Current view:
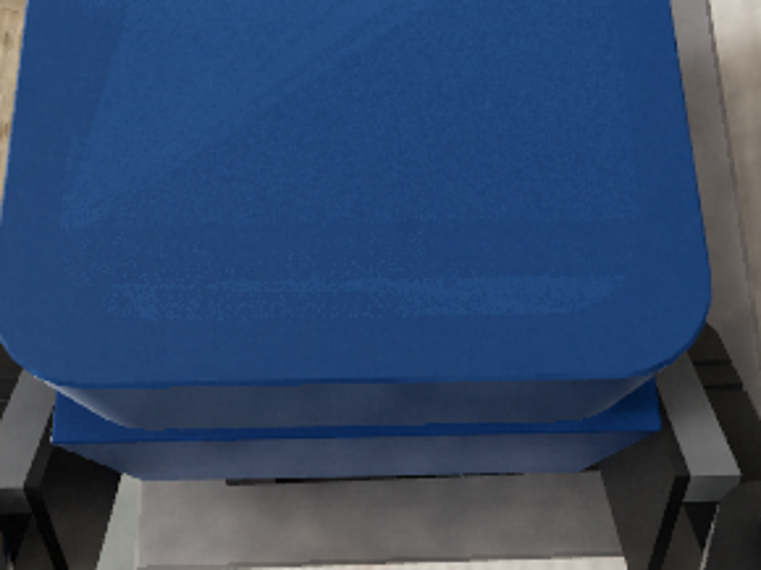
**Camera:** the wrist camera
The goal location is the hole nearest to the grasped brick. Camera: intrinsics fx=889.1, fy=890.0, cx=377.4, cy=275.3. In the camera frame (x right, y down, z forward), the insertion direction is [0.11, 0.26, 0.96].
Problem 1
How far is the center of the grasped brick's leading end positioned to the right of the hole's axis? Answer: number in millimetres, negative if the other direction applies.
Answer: -9.5

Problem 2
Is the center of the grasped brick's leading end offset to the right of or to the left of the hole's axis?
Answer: Left

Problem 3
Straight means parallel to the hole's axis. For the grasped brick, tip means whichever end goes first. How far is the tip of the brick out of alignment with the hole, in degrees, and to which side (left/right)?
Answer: 7 degrees, left

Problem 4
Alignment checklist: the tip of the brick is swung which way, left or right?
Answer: left

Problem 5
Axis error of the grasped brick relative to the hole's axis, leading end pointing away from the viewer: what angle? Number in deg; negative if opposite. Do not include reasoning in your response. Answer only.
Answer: -1

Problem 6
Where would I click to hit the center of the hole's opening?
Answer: (424, 271)

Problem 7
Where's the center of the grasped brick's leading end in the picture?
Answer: (358, 267)

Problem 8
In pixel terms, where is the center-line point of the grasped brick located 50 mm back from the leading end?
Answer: (351, 103)

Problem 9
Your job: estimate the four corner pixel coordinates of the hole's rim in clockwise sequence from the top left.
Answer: (228, 103), (608, 72), (654, 468), (225, 486)

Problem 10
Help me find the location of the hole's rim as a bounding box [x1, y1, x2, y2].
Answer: [225, 72, 654, 486]

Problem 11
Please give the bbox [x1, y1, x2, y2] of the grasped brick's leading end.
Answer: [140, 83, 582, 481]

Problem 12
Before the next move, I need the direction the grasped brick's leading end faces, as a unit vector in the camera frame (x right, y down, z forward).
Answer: [0.00, 0.32, 0.95]

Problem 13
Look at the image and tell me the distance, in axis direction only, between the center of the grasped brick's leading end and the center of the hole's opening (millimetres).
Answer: 5.6 mm

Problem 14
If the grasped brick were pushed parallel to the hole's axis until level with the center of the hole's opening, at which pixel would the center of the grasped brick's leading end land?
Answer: (363, 276)
